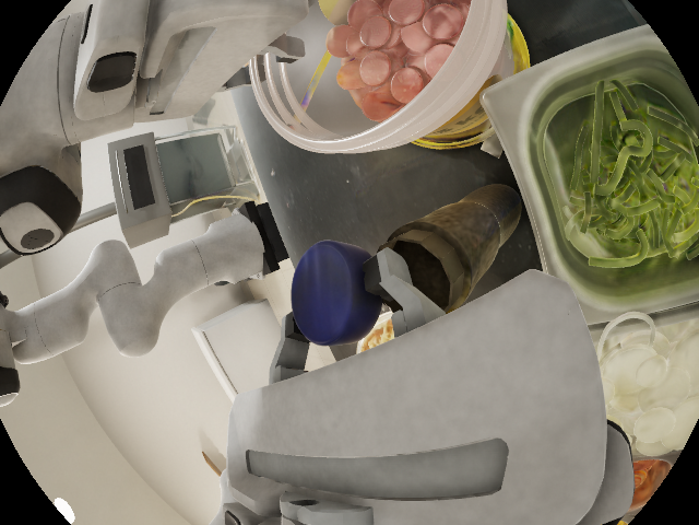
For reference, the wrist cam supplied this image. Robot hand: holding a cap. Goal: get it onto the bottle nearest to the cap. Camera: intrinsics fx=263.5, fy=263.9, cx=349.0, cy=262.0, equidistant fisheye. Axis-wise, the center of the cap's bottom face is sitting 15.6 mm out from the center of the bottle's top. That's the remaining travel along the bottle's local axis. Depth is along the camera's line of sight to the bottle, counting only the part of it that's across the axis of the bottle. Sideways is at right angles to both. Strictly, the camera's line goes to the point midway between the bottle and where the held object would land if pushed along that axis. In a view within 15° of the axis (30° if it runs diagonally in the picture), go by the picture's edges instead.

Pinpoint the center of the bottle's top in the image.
[408, 283]
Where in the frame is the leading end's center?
[345, 294]
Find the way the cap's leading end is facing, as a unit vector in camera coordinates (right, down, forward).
[0.71, 0.13, 0.69]
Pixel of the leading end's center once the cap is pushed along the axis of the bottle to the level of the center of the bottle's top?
[362, 283]
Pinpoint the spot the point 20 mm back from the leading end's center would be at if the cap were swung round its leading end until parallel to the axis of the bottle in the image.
[319, 310]
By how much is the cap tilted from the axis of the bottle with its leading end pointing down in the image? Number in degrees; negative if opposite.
24
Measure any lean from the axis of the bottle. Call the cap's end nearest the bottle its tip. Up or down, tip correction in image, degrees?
Up 24°
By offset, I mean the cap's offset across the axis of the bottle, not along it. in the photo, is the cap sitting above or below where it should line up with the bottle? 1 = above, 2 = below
1
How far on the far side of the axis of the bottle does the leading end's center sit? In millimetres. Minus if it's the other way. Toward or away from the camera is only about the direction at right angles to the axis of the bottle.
30
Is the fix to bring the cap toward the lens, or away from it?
Toward the lens, 30 mm.
